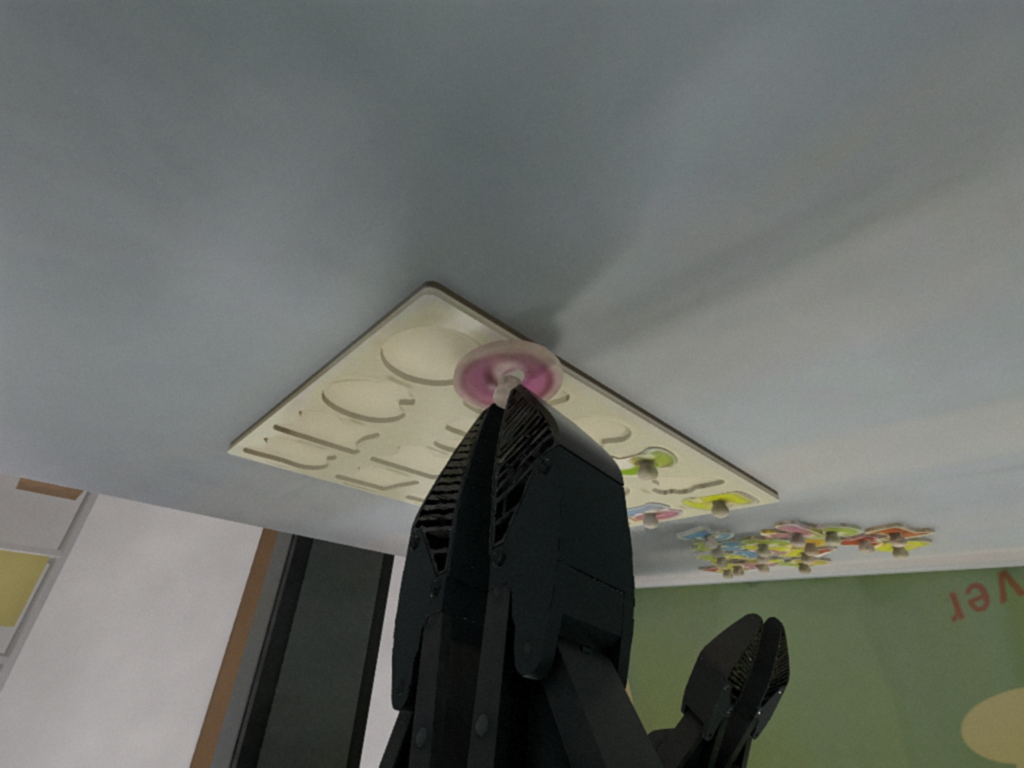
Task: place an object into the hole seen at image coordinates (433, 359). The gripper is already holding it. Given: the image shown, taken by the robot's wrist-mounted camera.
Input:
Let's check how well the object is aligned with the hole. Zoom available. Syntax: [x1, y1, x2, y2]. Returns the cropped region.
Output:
[350, 120, 780, 550]
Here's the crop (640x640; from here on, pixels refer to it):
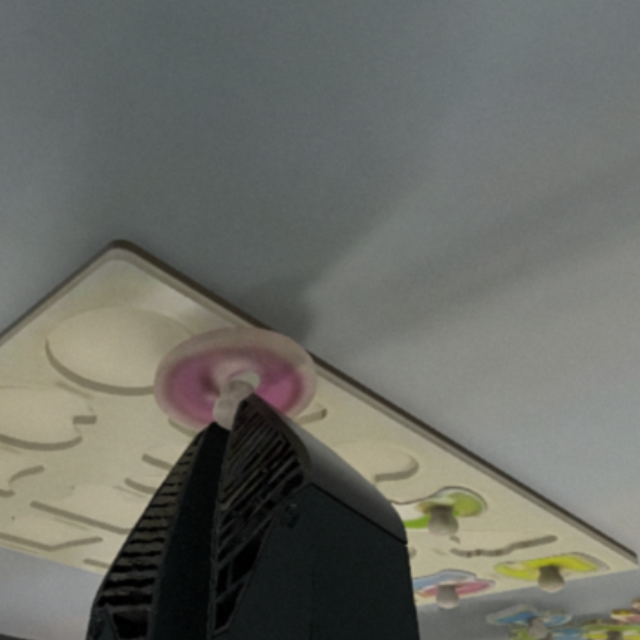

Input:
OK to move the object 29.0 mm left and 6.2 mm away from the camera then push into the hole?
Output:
No. Swing the object's rear end 7° away from the camera, pivoting on its leading end. Then make that move, and slide it straight in.

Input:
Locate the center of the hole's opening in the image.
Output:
[124, 355]

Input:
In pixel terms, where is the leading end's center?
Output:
[232, 381]

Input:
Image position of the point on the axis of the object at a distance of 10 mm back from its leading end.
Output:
[230, 412]

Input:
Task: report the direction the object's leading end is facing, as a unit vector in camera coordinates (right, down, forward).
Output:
[0.06, -0.80, 0.60]

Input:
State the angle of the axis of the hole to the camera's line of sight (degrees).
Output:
58°

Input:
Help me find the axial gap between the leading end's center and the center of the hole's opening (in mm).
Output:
7.8 mm

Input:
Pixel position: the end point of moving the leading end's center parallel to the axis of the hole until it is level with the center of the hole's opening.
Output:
[234, 356]

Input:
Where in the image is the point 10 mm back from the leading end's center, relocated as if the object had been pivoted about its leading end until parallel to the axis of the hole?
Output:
[230, 414]

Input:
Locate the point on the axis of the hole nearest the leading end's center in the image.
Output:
[120, 380]

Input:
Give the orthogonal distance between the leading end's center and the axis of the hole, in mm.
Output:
29.7 mm
